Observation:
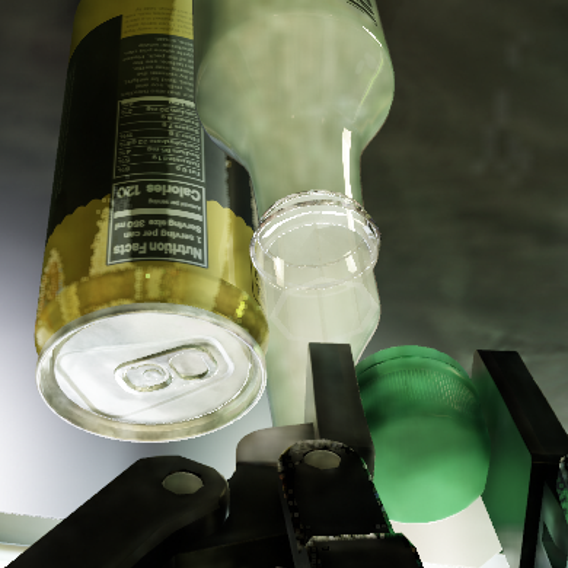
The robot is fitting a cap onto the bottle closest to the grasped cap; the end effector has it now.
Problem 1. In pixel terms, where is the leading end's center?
x=405, y=402
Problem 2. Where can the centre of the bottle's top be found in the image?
x=324, y=312
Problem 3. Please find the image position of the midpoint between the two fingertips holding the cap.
x=407, y=396
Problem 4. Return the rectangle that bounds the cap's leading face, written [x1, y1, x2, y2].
[336, 344, 474, 456]
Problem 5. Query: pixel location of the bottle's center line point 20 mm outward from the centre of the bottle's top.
x=335, y=401
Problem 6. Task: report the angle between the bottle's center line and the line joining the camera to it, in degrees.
52
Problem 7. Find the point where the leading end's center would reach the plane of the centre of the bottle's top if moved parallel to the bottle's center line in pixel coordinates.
x=389, y=319
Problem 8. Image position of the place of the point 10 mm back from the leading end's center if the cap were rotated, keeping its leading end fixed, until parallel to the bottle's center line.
x=414, y=451
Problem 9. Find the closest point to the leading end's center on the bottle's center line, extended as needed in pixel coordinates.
x=335, y=396
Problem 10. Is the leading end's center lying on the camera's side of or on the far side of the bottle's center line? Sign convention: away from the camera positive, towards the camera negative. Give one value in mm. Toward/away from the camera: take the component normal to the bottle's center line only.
+5.3
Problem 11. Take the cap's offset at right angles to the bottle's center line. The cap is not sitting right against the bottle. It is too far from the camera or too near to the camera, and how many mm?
Too far from the camera, by 5.3 mm.
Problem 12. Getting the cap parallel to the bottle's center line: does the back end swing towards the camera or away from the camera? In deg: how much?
20° away
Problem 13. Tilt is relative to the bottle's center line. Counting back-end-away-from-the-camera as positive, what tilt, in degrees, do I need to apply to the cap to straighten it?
20 degrees
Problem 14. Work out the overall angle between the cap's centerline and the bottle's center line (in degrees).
20
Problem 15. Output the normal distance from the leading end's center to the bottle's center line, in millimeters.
13.3
